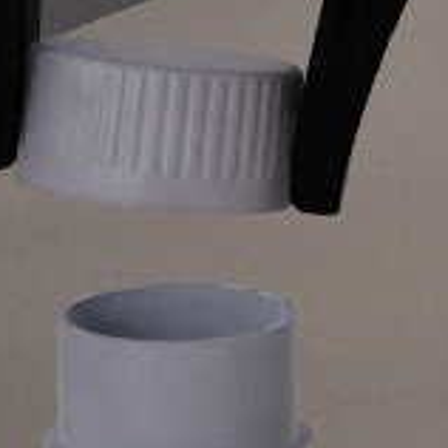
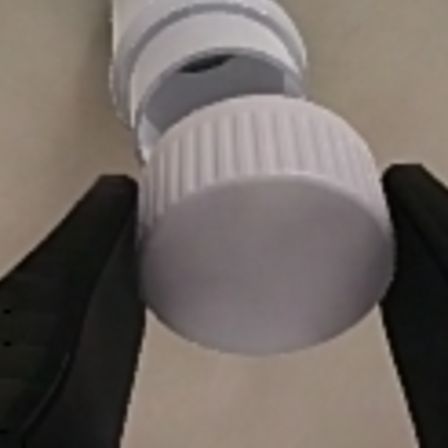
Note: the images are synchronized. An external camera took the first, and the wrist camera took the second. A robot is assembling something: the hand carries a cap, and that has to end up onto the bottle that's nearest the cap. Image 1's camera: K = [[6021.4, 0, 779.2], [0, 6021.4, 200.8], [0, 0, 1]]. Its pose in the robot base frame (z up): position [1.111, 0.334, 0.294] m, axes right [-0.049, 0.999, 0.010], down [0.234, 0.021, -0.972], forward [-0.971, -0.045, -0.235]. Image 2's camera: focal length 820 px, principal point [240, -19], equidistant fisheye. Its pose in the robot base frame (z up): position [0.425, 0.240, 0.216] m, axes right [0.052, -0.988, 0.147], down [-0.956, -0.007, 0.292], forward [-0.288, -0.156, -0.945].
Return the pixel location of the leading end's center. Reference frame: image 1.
[153, 192]
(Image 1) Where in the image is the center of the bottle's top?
[176, 312]
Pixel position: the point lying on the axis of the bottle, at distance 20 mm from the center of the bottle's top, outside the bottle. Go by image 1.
[173, 162]
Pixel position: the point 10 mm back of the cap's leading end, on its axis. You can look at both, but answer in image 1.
[161, 116]
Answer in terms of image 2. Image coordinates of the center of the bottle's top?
[225, 133]
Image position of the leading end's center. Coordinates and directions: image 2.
[258, 193]
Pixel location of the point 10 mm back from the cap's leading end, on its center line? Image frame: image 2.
[263, 237]
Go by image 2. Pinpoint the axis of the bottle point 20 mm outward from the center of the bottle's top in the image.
[243, 196]
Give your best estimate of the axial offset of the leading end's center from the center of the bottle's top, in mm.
15
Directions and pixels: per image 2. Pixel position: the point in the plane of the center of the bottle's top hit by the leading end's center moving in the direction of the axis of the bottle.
[243, 145]
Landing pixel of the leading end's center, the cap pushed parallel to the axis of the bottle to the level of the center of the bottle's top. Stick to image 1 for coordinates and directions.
[155, 307]
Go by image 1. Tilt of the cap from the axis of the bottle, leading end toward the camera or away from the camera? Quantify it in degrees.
6 degrees toward
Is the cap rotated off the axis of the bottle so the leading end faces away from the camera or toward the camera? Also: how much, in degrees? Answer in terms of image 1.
6 degrees toward
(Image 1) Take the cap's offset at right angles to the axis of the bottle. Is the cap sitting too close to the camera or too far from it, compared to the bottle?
Too far
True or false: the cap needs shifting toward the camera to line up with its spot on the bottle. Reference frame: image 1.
True
